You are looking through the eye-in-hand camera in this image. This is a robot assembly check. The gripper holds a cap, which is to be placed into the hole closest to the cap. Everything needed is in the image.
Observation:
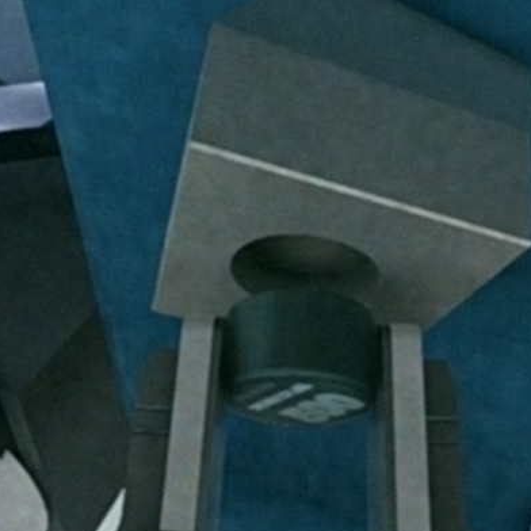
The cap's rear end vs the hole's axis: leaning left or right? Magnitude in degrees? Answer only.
Right, 4.0 degrees

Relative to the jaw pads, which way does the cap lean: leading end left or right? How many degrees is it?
Right, 0.1 degrees

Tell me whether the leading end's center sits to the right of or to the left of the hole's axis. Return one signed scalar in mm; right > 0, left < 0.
0.2
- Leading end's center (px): (301, 324)
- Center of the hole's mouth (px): (305, 277)
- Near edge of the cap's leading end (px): (305, 287)
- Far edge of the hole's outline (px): (302, 311)
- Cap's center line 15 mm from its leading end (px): (299, 400)
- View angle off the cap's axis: 64.2 degrees
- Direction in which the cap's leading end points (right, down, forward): [0.02, -0.94, 0.34]
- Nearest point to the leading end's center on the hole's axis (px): (300, 324)
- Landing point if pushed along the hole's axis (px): (306, 277)
